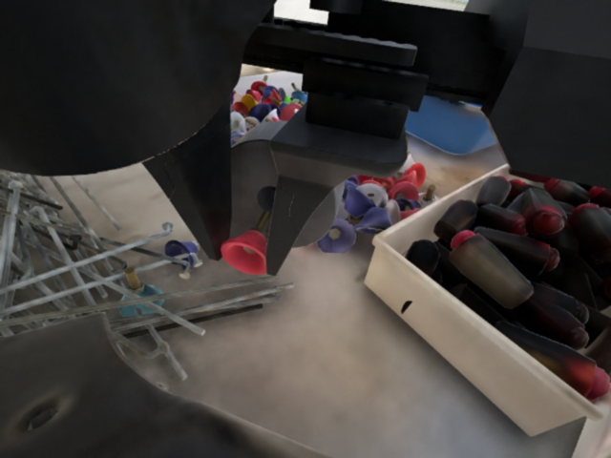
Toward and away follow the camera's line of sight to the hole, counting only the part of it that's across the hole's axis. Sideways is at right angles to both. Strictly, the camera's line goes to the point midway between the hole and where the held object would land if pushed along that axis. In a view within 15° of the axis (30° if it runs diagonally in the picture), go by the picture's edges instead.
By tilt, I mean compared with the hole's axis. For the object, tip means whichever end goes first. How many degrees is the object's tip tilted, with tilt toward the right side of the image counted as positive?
-4°
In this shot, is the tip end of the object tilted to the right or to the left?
It's tilted to the left.
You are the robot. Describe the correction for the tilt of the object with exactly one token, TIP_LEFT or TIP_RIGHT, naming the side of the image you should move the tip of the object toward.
TIP_RIGHT
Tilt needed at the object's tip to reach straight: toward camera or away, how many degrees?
Away, 6°
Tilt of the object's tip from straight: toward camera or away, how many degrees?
Toward, 6°
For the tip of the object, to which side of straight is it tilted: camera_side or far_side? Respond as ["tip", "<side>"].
["tip", "camera_side"]
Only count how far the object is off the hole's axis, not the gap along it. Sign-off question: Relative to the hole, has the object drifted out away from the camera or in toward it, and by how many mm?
Out away from the camera, 4.8 mm
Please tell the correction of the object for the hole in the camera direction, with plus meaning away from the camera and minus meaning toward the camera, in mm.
-4.8 mm
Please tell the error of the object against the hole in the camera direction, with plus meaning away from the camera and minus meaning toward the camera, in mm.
+4.8 mm
